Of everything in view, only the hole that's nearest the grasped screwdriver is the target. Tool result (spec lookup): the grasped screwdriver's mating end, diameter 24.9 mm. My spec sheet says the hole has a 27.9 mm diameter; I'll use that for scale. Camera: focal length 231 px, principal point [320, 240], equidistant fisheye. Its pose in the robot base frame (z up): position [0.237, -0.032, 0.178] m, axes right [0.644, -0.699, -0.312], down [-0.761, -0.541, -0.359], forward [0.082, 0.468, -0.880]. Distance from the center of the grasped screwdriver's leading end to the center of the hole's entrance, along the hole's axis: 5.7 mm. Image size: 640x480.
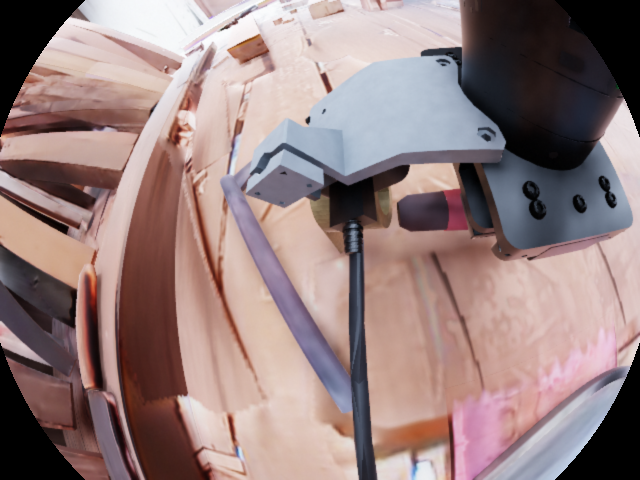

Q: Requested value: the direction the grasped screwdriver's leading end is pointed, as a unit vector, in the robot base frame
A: [-0.67, 0.74, 0.06]

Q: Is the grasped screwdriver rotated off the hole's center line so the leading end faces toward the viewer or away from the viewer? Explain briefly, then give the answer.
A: If it were straight, the grasped screwdriver would be seen about 79° from end-on
It's seen about 96° from end-on
Its back end leans 96 - 79 = 17° away from the viewer, so its leading end points toward the viewer
=> toward

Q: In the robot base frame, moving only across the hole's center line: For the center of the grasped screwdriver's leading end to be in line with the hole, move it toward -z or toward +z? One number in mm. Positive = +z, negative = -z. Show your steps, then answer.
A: Move toward the bottom of the picture ≈ -14.8 mm, along [-0.66, -0.56, -0.50]
Move away from the viewer ≈ -10.5 mm, along [0.52, 0.13, -0.84]
z: -14.8 × -0.5 + -10.5 × -0.84 = 16.2 mm
=> +16.2

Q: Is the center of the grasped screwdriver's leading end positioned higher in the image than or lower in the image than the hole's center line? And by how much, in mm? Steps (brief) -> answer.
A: Leading end at [398, 214], hole at [383, 191]
Gap along the axis ≈ 5.7 mm
Pushed straight in, it lands at [390, 214]
Its miss has a component of 23.5 px toward the bottom of the picture
Scale that way ≈ 1.59 px/mm
Offset = 23.5 / 1.59 = 14.8 mm
=> lower, 14.8 mm
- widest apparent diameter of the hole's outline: 46 px
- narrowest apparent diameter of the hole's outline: 11 px
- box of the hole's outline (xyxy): [376, 169, 389, 214]
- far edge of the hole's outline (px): [389, 192]
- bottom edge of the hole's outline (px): [386, 215]
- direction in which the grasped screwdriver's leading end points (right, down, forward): [-0.97, 0.08, 0.24]
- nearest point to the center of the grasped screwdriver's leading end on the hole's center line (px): [392, 190]
